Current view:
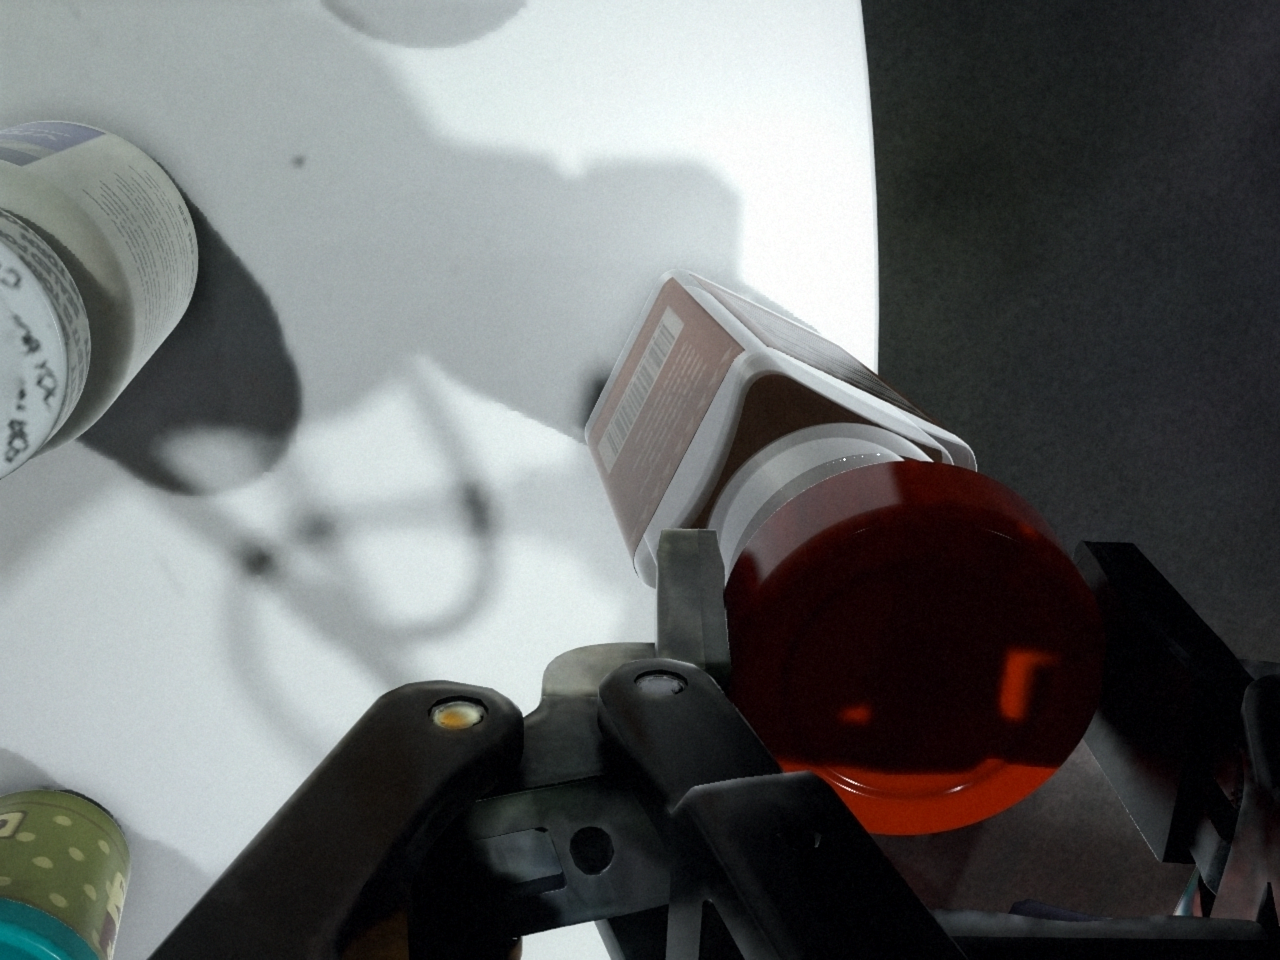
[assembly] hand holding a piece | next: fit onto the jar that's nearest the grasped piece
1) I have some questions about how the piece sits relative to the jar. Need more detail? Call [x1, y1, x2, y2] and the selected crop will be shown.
[600, 300, 1230, 930]
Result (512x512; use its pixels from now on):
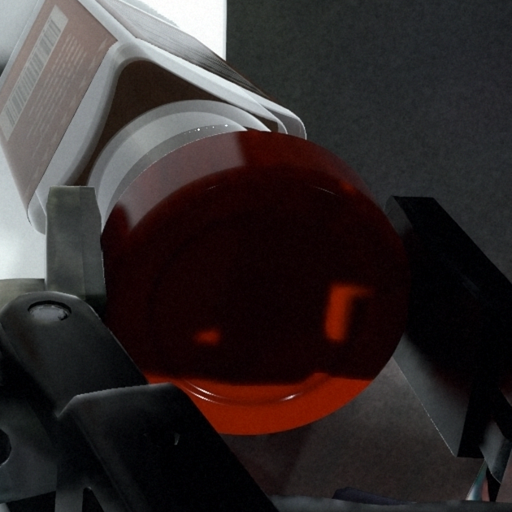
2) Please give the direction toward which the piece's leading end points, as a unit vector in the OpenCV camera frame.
[-0.01, -0.38, 0.93]
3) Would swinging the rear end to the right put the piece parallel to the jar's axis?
yes
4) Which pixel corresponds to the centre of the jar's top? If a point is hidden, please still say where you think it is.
[213, 234]
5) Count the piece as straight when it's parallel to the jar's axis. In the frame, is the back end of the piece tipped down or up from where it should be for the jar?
down
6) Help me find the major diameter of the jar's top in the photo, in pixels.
229
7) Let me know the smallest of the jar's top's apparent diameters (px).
202
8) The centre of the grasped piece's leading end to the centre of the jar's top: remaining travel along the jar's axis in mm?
16 mm
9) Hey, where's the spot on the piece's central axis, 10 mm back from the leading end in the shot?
[253, 297]
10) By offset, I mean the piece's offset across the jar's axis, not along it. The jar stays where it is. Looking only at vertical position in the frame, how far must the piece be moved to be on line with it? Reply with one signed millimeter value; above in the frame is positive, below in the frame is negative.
-2 mm
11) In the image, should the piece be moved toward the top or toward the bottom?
Bottom
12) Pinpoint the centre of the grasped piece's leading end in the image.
[240, 264]
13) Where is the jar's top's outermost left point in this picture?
[100, 241]
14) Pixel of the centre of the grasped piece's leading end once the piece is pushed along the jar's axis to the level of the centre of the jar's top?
[209, 225]
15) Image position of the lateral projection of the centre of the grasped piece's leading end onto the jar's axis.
[244, 274]
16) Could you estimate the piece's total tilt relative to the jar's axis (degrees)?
9
